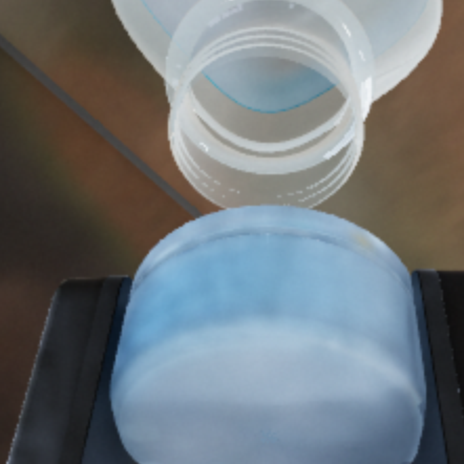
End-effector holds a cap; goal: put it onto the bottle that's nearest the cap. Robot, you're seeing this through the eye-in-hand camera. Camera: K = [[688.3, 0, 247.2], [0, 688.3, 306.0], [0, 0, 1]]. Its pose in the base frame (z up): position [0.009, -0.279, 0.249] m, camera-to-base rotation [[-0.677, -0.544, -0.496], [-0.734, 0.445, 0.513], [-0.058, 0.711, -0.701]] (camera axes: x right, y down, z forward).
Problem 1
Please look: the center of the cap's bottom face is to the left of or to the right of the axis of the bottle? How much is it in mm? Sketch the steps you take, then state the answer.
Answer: Leading end at (272, 314), bottle at (265, 142)
Gap along the axis ≈ 30.3 mm
Pushed straight on, it lands at (280, 159)
Its miss has a component of 15.9 px to the right
Scale that way ≈ 7.21 px/mm
Offset = 15.9 / 7.21 = 2.2 mm
=> 2.2 mm right
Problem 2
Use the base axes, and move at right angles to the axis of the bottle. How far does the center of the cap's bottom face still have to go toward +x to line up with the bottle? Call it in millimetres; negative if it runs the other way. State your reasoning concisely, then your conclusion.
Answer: Move to the right ≈ -2.2 mm, along [-0.70, -0.72, 0.00]
Move further from the camera ≈ -2.6 mm, along [-0.72, 0.70, 0.00]
x: -2.2 × -0.7 + -2.6 × -0.72 = 3.4 mm
=> 3.4
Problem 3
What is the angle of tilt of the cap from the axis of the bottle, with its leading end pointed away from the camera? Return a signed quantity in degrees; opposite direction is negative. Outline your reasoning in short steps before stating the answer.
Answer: If it were straight, the cap would be seen about 46° from end-on
It's seen about 47° from end-on
Its tail end leans 47 - 46 = 1° further from the camera, so its leading end points nearer to the camera
=> -1
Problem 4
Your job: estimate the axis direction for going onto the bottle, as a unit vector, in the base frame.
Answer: [0.00, 0.00, -1.00]
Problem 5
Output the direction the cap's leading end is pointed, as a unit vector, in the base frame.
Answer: [0.01, -0.02, -1.00]
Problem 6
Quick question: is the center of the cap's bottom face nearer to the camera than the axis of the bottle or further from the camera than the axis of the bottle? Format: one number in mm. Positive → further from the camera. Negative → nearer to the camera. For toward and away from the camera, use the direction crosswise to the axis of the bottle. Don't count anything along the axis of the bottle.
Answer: 2.6
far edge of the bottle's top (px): (261, 219)
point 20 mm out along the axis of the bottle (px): (258, 235)
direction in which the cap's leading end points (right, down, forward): [0.06, -0.72, 0.69]
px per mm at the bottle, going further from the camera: 6.3
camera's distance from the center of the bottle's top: 9.7 cm
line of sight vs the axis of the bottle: 32°
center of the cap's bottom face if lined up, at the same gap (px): (253, 296)
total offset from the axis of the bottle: 3.4 mm
